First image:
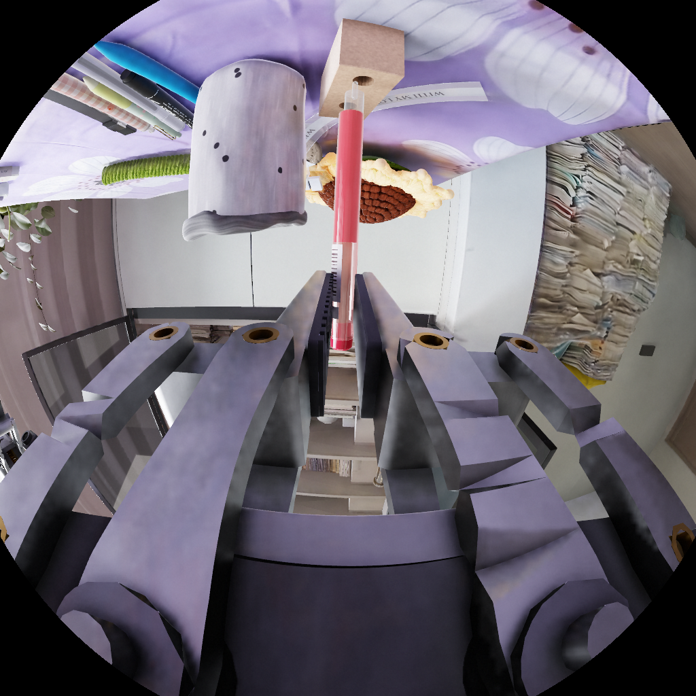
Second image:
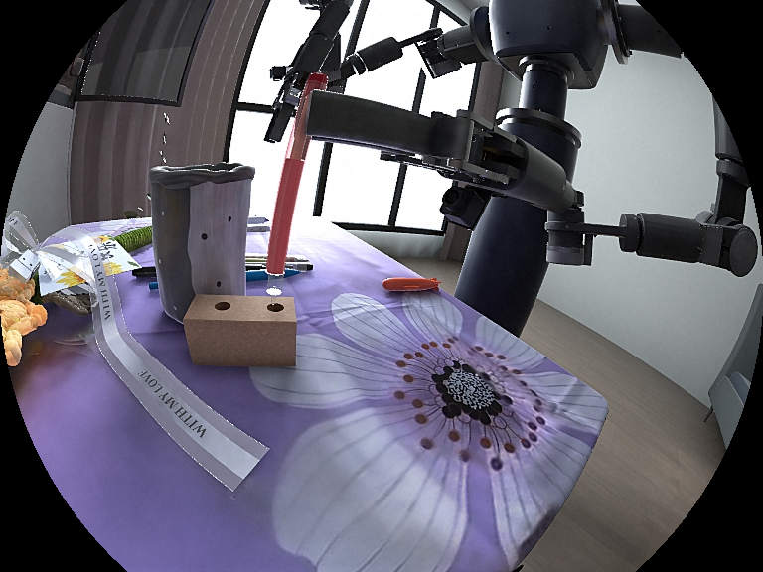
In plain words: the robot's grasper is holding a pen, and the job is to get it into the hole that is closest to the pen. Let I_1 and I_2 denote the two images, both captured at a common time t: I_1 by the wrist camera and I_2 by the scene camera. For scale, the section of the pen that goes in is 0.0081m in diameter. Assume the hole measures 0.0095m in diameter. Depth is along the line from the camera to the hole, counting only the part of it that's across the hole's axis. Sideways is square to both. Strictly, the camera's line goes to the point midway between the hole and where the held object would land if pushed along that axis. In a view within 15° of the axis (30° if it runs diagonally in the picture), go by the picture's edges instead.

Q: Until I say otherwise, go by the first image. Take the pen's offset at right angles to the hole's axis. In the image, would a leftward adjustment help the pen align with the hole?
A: No
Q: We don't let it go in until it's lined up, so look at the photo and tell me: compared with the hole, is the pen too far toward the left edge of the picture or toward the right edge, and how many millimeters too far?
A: Toward the left edge, 4 mm
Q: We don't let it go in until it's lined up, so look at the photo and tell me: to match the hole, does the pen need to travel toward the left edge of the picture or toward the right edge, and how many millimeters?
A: Toward the right edge, 4 mm
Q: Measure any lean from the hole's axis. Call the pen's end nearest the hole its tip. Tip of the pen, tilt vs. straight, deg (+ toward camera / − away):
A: -4°
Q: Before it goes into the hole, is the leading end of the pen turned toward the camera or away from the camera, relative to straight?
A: away
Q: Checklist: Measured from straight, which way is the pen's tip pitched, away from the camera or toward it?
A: The tip is pitched 4° away from the camera.
